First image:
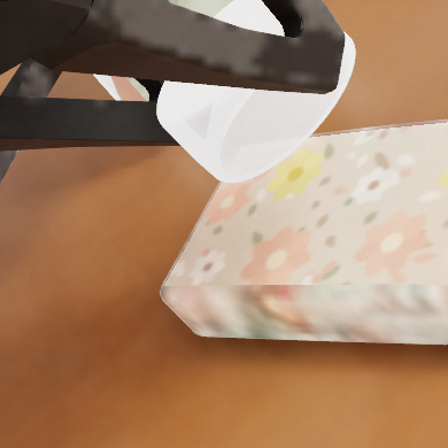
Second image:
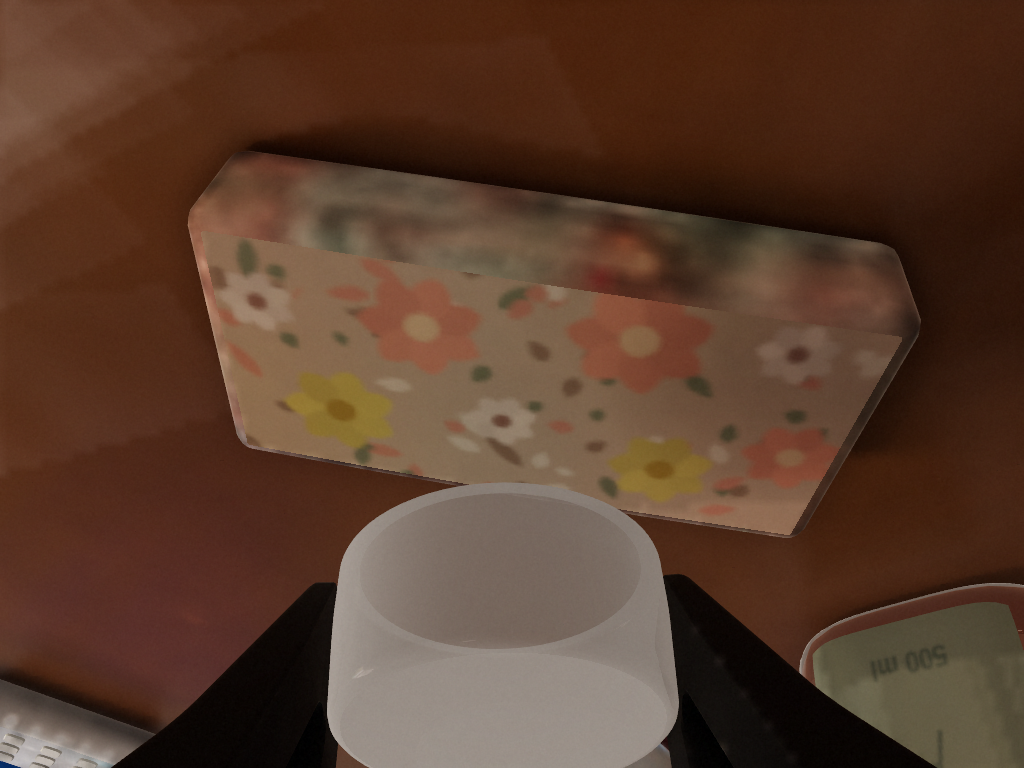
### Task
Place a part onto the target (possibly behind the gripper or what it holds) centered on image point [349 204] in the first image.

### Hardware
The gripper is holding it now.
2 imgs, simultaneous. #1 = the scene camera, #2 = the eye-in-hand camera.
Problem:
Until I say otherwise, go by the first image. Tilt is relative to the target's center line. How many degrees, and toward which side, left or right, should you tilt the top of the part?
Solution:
6.6 degrees, right
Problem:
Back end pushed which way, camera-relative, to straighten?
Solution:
Toward the camera.
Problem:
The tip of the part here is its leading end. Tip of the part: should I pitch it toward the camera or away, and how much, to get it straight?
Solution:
Away, 6.5°
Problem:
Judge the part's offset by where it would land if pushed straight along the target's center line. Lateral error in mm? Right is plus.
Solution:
2.0 mm
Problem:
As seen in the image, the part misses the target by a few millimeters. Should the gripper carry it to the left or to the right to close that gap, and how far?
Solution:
To the left, 2.0 mm
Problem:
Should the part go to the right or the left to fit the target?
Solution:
It should go to the left.
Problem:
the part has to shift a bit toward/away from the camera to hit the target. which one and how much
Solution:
toward, 1.4 mm
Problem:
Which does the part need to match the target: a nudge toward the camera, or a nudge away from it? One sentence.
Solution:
It needs a nudge toward the camera.
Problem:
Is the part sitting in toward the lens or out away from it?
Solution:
out
